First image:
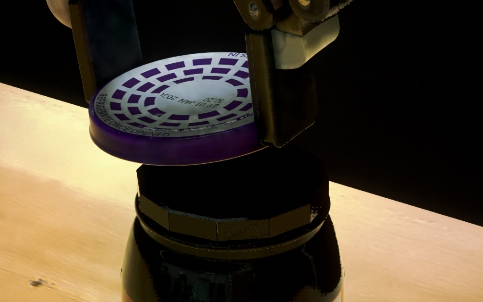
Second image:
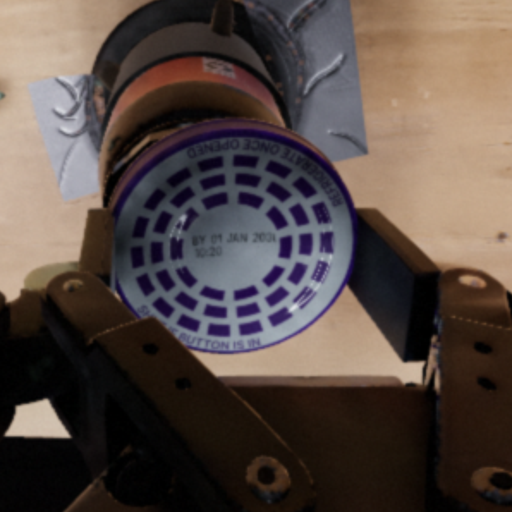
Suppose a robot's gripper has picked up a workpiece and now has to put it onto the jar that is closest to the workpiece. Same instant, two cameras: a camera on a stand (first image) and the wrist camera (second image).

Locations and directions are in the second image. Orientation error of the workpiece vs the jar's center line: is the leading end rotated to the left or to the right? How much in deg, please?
left, 5.7°

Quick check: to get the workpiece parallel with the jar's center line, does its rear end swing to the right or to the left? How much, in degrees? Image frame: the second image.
left, 5.7°

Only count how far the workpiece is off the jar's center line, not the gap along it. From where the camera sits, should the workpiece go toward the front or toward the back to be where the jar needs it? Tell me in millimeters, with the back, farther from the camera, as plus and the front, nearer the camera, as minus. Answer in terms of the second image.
+6.2 mm

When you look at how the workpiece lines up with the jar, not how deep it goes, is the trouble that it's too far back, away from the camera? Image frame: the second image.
No

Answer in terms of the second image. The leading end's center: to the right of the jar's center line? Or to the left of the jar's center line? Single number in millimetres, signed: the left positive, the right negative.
-8.1

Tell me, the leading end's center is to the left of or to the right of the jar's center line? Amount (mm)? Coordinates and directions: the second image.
right, 8.1 mm

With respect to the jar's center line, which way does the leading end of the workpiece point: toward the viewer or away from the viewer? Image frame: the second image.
away

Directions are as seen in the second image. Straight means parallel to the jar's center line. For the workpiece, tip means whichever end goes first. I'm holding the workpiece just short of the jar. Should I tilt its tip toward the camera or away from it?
Toward the camera.
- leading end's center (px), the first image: (198, 118)
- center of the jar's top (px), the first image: (232, 175)
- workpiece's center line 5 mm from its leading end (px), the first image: (196, 103)
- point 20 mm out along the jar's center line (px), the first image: (231, 117)
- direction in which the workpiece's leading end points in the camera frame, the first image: [0.11, 0.90, 0.42]
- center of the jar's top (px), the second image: (197, 221)
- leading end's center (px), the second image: (226, 235)
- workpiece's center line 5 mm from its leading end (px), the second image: (229, 244)
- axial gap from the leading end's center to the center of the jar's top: 20.4 mm
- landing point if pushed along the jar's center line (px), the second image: (221, 202)
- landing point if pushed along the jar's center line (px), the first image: (199, 177)
